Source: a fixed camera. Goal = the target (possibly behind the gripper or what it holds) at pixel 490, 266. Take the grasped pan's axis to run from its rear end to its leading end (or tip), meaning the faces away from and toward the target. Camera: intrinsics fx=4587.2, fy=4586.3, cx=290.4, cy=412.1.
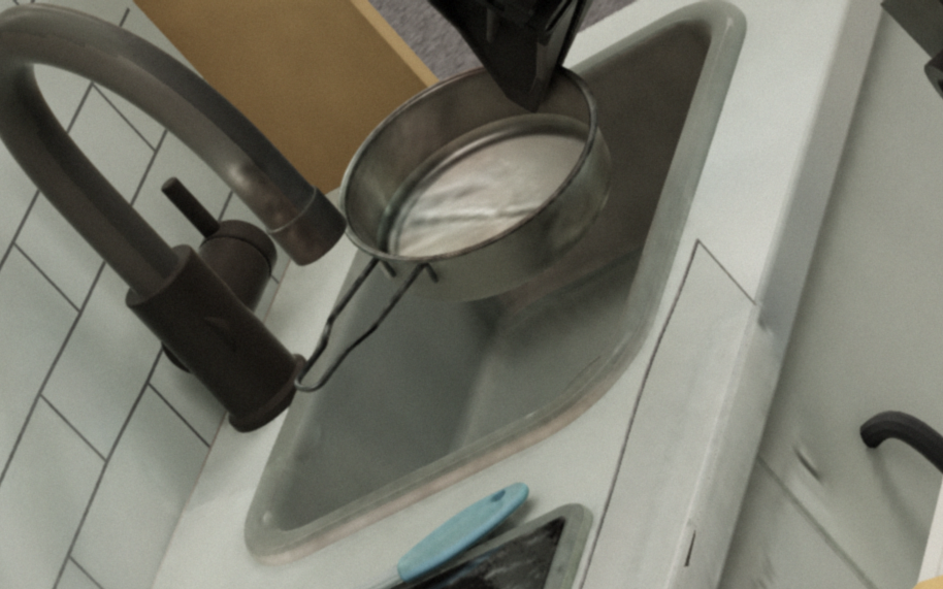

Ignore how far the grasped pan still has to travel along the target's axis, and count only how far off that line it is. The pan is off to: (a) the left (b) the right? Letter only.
b

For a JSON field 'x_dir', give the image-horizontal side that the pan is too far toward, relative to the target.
right

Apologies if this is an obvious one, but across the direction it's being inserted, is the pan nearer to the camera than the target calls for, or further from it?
nearer

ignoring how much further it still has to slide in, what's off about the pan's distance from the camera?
it's too close

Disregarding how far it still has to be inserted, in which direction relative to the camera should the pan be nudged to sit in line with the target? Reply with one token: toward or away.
away

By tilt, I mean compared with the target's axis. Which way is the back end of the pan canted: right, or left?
It's canted right.

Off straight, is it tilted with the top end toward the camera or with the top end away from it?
Top toward

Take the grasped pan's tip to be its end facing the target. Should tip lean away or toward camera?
toward
